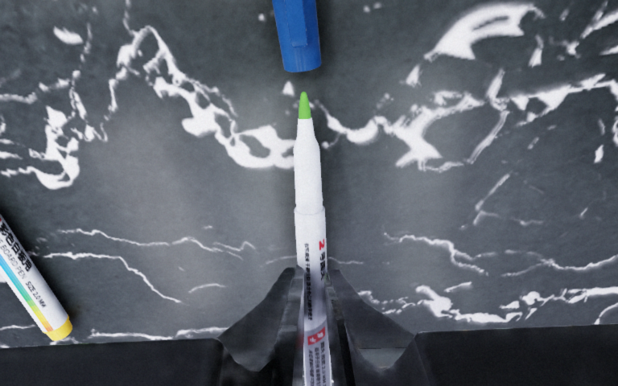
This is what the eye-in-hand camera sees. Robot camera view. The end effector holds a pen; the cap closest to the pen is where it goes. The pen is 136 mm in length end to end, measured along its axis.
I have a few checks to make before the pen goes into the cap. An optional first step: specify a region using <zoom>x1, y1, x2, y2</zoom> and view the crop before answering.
<zoom>240, 30, 420, 210</zoom>
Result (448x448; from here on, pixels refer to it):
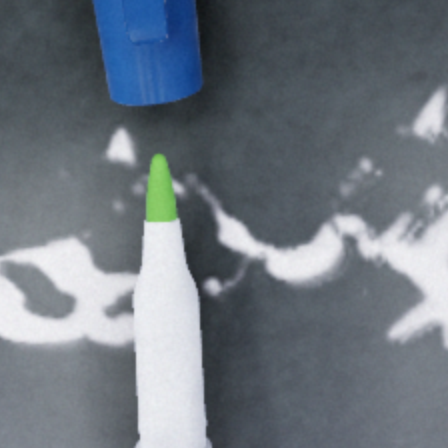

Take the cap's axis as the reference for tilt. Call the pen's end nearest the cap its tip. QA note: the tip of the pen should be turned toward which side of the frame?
Left

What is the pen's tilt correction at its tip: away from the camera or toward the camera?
The tip needs 10° toward the camera.

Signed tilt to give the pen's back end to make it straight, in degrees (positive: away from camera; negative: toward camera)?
+10°

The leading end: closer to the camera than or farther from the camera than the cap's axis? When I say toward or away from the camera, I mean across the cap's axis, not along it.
closer
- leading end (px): [158, 153]
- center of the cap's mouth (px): [156, 90]
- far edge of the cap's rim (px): [154, 79]
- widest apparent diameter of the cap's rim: 81 px
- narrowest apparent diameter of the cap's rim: 23 px
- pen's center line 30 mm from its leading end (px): [170, 394]
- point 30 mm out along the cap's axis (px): [187, 319]
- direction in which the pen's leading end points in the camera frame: [-0.05, -0.92, -0.38]
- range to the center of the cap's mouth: 12.3 cm
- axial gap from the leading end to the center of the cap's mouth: 6.2 mm
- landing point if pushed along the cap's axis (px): [151, 100]
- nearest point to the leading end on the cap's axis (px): [163, 143]
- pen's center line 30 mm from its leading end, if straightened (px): [189, 374]
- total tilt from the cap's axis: 11 degrees
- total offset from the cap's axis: 3.6 mm
